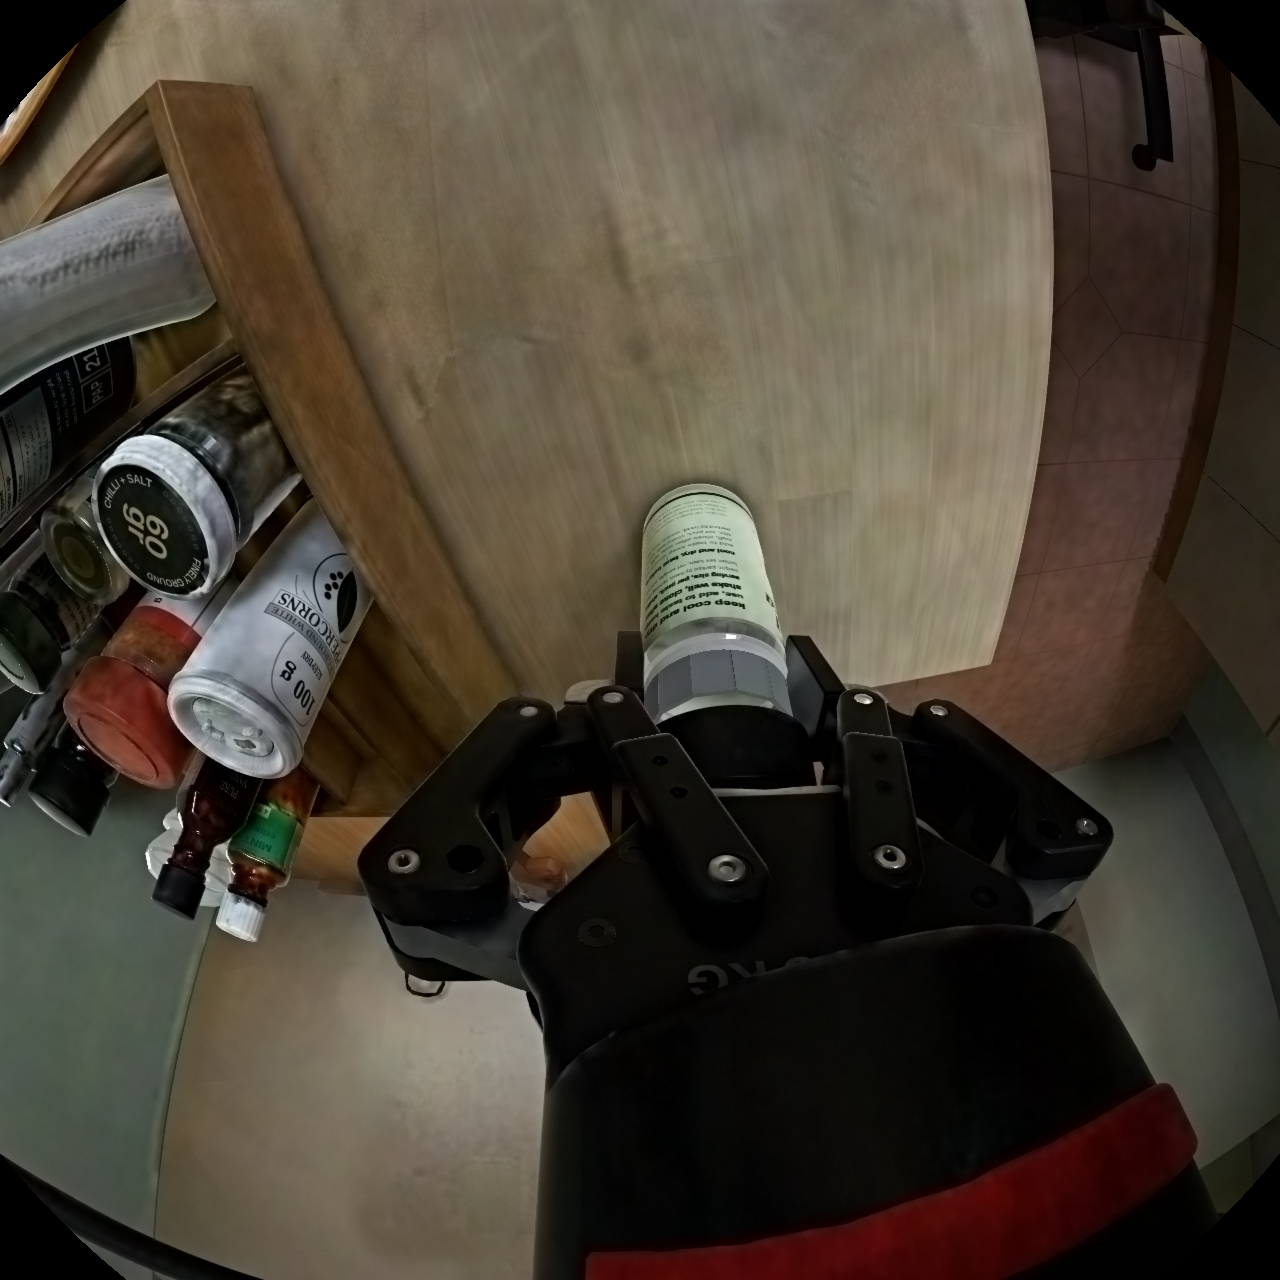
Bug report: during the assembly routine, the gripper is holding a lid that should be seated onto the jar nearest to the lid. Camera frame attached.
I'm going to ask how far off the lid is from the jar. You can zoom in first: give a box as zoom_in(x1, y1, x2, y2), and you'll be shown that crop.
zoom_in(580, 620, 830, 870)
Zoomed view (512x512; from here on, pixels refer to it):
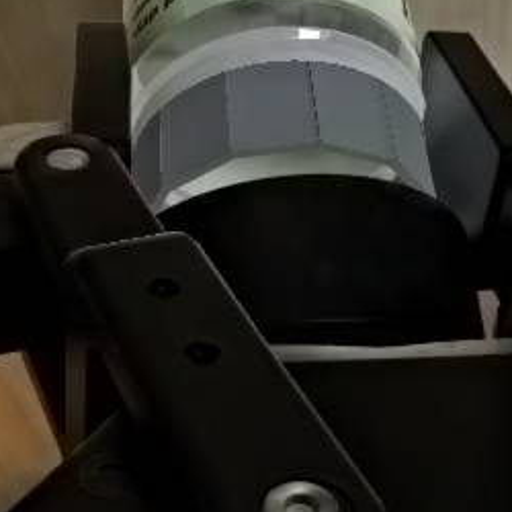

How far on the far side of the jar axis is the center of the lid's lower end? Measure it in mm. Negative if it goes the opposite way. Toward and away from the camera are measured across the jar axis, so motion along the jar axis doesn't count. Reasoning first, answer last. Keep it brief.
Leading end at [288, 273], jar at [287, 243]
Gap along the axis ≈ 6.4 mm
Pushed straight on, it lands at [285, 235]
Its miss has a component of 8.4 px towards the camera
Scale that way ≈ 4.23 px/mm
Offset = 8.4 / 4.23 = 2.0 mm
Answer: -2.0

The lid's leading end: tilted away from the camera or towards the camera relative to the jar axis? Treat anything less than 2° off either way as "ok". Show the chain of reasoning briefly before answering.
If it were straight, the lid would be seen about 56° from end-on
It's seen about 62° from end-on
Its tail end leans 62 - 56 = 6° away from the camera, so its leading end points towards the camera
Answer: Towards
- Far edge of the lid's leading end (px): [296, 348]
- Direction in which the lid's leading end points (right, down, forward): [-0.01, -0.76, 0.65]
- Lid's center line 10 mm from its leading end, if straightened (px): [295, 337]
